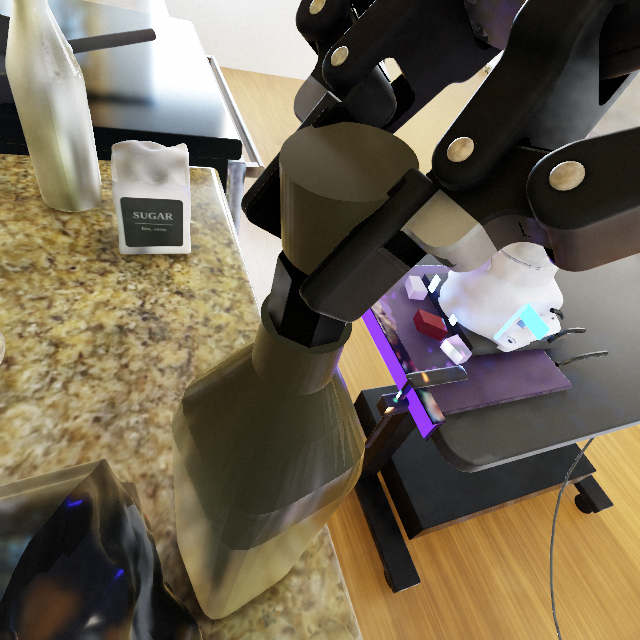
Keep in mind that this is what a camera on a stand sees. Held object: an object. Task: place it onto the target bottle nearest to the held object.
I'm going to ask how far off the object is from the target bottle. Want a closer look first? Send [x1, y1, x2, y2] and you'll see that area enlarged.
[190, 100, 420, 330]
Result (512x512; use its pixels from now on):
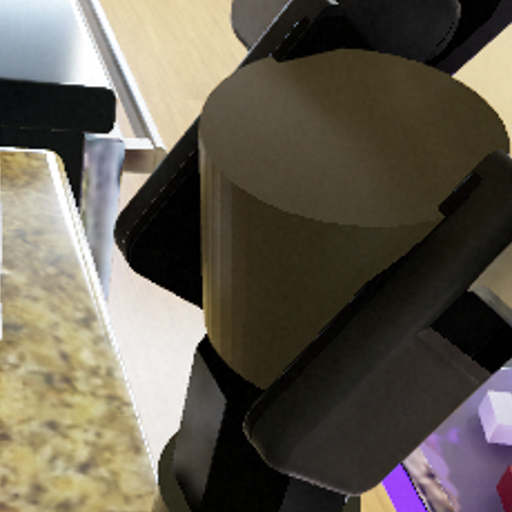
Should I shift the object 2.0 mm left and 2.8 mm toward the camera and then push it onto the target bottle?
Not yet. Swing the object's back end 8° right and 9° away from the camera, pivoting on its leading end. Then make that move, and guide it straight on.
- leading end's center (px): [331, 315]
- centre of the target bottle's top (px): [298, 363]
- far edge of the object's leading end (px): [352, 237]
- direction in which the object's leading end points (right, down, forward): [-0.06, 0.59, 0.80]
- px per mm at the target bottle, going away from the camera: 4.7
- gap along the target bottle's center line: 6.6 mm
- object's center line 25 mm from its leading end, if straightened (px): [394, 123]
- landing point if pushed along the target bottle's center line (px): [317, 355]
